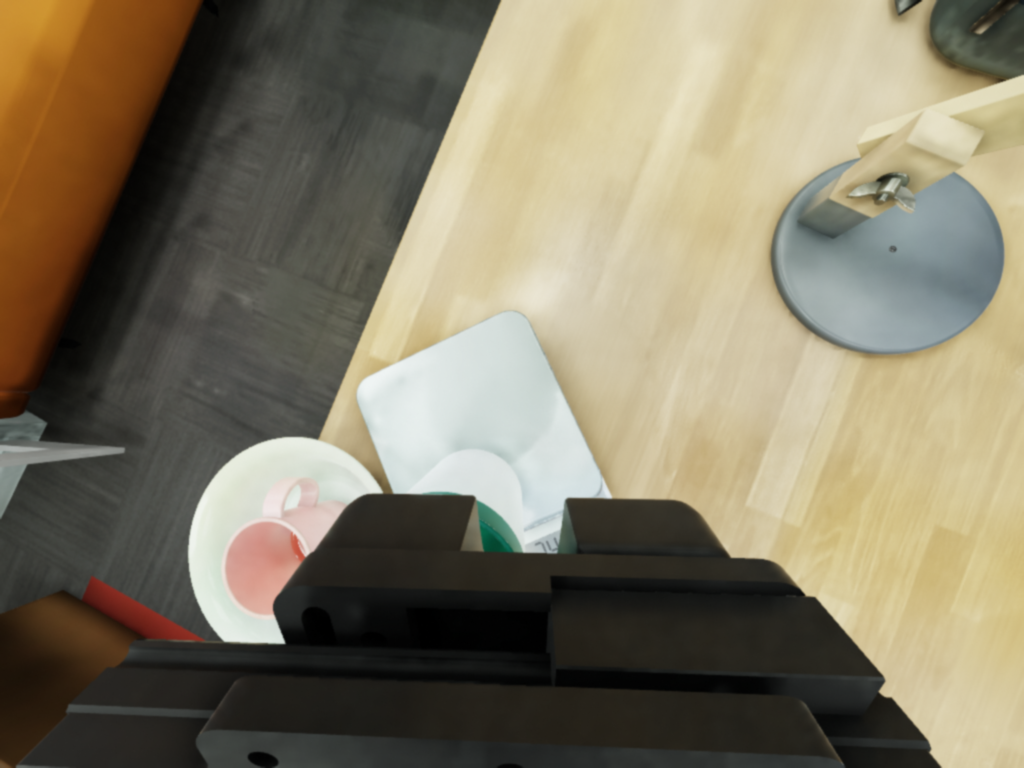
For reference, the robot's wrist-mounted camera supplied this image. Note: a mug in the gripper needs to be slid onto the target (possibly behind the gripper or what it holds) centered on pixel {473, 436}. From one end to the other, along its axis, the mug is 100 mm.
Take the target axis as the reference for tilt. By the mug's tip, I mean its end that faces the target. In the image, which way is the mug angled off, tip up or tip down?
Tip up

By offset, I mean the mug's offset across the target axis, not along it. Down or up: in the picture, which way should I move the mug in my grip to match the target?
up

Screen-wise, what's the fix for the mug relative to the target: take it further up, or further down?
Take it further up on the screen.

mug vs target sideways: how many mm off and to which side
4 mm, right
